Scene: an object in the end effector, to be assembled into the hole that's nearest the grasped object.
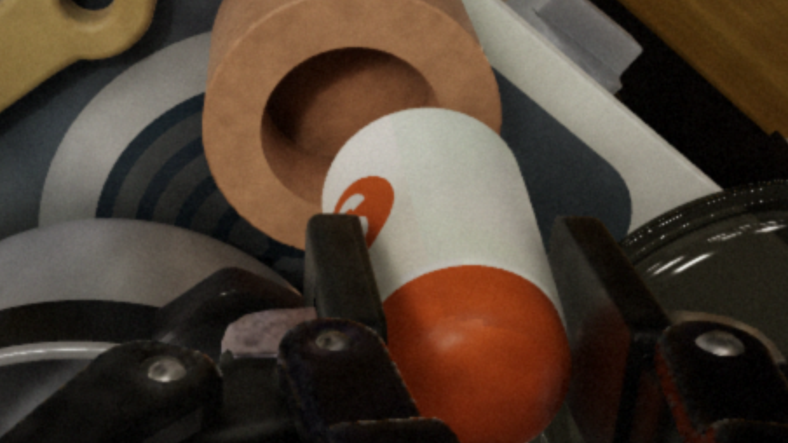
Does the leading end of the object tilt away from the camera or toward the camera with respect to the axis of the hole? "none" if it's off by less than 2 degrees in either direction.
none

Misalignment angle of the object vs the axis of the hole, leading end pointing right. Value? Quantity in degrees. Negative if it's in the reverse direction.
-0.7

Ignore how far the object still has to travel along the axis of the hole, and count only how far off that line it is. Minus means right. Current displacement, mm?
-10.1 mm

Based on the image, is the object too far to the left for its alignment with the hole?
No
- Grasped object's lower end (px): (419, 192)
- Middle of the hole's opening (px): (351, 131)
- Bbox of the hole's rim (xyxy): [260, 47, 442, 210]
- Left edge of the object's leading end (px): (324, 211)
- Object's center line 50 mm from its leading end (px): (467, 370)
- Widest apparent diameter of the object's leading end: 196 px
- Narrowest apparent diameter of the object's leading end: 168 px
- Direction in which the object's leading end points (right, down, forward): [0.01, -0.48, 0.88]
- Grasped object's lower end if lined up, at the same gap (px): (360, 195)
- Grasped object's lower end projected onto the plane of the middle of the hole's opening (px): (404, 128)
